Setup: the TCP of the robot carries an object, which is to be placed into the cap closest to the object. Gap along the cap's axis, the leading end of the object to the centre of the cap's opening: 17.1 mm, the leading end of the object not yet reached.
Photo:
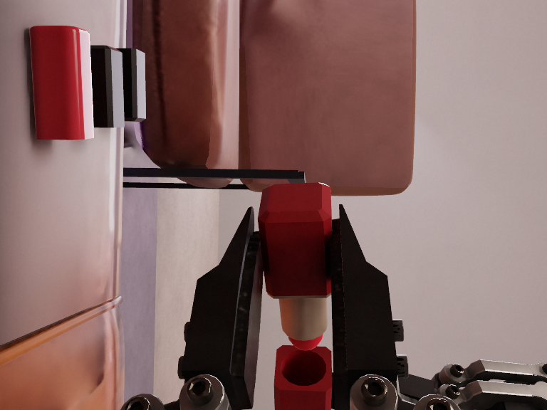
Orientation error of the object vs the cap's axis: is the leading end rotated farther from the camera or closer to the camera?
Closer
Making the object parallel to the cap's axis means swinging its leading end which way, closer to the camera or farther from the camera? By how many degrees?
2° farther
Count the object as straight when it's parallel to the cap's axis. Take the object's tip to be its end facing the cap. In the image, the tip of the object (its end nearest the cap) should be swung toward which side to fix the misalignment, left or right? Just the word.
left
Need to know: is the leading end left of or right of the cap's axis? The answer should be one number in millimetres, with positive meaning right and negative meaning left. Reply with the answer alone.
+0.9
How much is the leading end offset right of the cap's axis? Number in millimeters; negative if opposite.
+0.9
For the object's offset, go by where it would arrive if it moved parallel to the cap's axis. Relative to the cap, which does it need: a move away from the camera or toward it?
away
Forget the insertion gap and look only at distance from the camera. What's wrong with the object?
Too close to the camera.
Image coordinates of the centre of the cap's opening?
(303, 367)
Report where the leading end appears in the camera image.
(306, 344)
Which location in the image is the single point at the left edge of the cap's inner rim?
(280, 366)
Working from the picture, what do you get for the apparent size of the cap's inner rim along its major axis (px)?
46
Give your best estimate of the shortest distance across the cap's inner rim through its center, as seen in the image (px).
36
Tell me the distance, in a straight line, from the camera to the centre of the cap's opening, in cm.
22.1 cm
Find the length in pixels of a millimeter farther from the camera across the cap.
2.2
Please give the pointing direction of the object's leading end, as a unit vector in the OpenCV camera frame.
[0.08, 0.84, 0.53]
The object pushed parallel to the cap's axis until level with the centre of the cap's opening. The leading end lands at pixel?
(305, 377)
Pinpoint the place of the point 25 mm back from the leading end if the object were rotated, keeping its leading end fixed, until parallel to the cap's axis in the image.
(306, 289)
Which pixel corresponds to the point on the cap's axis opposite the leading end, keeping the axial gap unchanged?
(303, 334)
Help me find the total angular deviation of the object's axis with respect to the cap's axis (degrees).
4
